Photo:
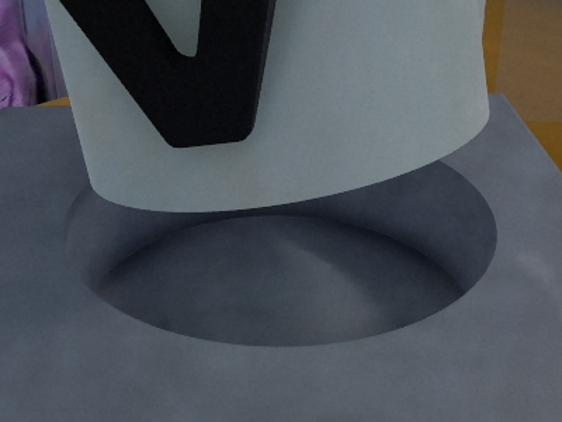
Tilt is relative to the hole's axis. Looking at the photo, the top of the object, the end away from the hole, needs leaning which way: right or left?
right
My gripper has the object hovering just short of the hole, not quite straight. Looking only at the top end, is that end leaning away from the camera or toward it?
Away from the camera.
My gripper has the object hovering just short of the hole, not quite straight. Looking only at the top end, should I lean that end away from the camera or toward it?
Toward the camera.
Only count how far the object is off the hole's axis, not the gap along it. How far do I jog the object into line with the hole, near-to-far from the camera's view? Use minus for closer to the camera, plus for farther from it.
-11.7 mm
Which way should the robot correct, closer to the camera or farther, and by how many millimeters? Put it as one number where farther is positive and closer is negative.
-11.7 mm
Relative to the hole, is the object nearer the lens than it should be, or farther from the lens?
Farther
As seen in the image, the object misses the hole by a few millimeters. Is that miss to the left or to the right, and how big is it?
To the right, 1.8 mm
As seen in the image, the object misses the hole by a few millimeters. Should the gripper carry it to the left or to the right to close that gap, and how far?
To the left, 1.8 mm
